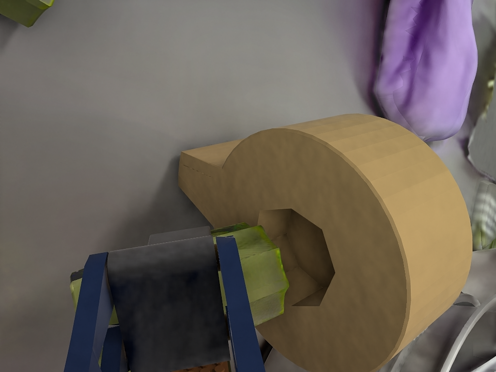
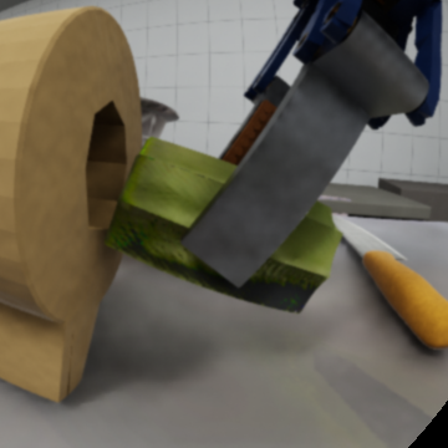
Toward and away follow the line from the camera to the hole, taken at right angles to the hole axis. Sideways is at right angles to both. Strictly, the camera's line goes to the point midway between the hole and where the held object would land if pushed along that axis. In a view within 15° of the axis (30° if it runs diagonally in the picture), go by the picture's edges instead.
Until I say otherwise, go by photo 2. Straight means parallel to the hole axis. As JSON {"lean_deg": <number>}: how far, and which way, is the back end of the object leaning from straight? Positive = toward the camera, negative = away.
{"lean_deg": -6.8}
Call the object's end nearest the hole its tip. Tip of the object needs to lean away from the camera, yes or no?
Yes
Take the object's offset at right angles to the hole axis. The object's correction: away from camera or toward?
Toward the camera.
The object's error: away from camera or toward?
Away from the camera.
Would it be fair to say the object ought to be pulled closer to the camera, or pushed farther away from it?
pulled
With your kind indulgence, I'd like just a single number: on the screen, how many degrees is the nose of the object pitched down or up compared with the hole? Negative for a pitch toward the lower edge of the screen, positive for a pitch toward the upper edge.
+15.9°
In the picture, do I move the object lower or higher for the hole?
Move it higher in the picture.
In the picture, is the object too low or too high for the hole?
It's too low in the picture.
